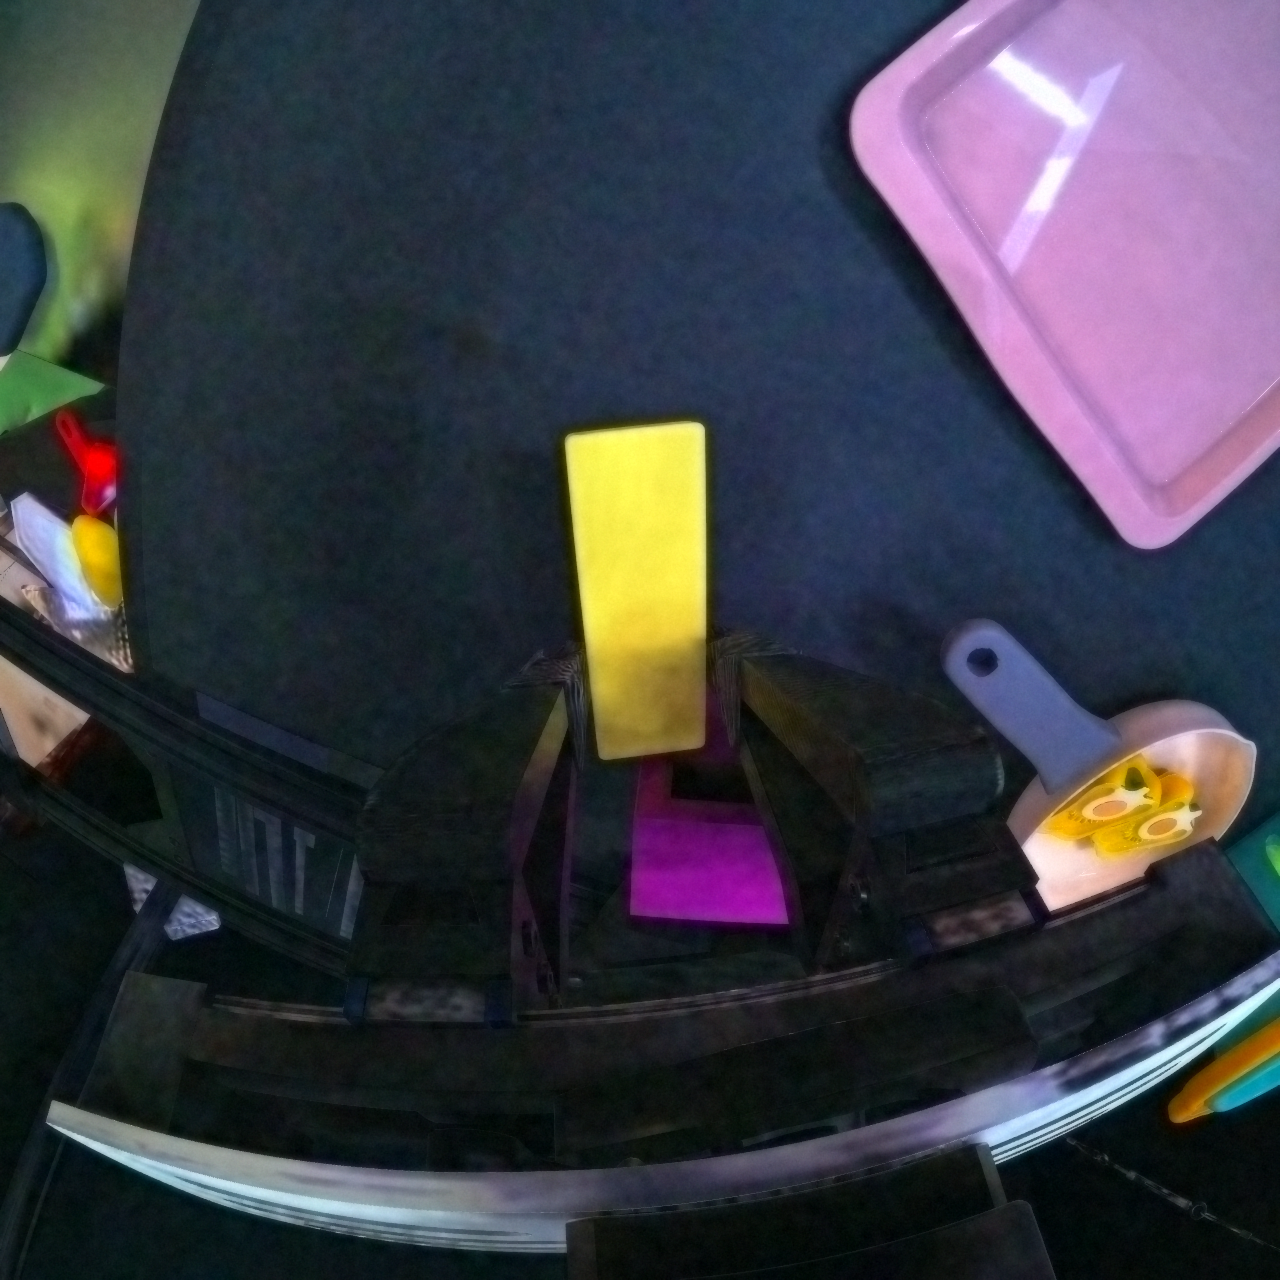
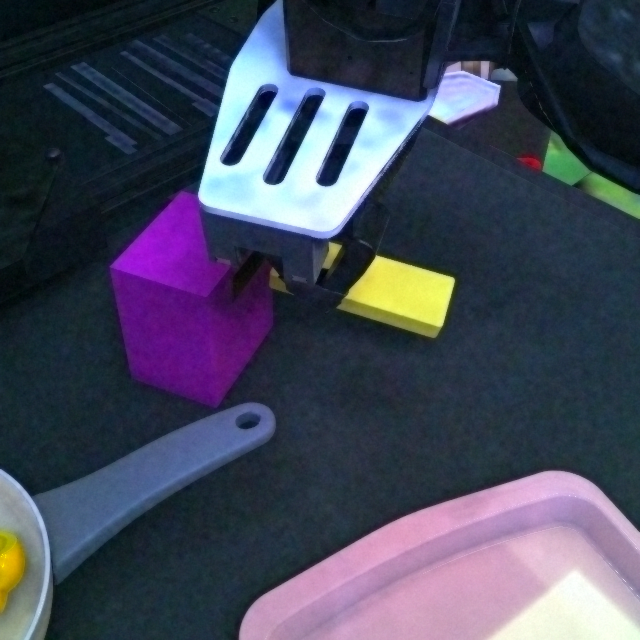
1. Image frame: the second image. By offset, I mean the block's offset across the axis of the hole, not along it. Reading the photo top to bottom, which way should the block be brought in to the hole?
Toward the bottom
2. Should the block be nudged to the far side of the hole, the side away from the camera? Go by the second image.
No
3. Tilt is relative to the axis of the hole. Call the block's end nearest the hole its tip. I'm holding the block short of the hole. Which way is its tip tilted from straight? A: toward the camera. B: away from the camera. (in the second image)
A
